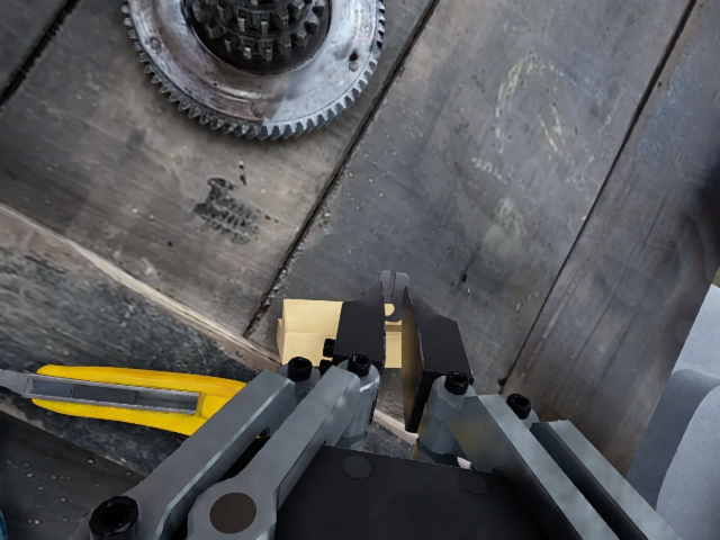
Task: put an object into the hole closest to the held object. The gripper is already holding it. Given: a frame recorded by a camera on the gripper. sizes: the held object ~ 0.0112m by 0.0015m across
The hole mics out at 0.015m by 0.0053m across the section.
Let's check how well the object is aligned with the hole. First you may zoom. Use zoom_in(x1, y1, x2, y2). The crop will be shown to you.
zoom_in(320, 250, 440, 370)
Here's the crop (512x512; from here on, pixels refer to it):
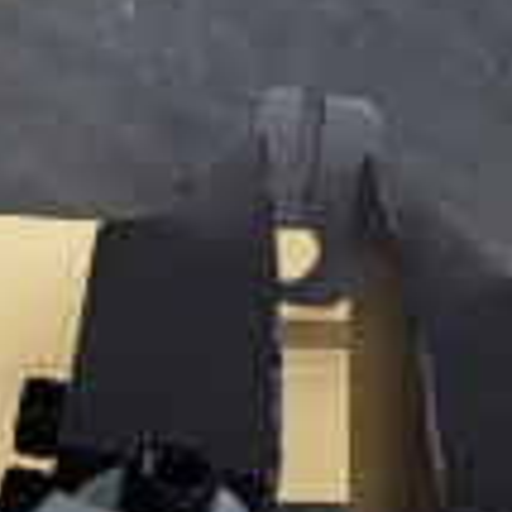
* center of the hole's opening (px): (288, 332)
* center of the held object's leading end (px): (282, 301)
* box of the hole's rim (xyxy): [200, 314, 377, 350]
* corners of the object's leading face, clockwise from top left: (222, 288), (342, 307), (343, 314), (222, 294)
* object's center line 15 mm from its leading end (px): (313, 140)
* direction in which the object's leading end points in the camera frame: [-0.16, 0.95, 0.26]
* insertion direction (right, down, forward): [-0.14, 0.92, 0.36]
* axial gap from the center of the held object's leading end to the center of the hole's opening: 3 mm
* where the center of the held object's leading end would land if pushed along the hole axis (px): (277, 331)
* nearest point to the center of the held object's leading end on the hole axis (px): (294, 302)
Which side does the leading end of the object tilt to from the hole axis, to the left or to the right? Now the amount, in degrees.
left, 0.6°
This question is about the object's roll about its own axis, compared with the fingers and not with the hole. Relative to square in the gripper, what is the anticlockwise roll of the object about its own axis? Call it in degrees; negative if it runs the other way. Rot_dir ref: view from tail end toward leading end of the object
0.0
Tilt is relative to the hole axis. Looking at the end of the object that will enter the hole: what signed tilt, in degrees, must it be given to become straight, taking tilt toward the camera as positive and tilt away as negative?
-5.7°
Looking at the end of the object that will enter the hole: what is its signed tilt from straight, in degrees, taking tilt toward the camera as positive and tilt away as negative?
5.7°
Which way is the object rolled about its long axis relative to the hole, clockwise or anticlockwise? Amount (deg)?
clockwise, 12.1°
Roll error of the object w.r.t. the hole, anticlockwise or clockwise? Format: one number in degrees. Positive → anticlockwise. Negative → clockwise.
-12.1
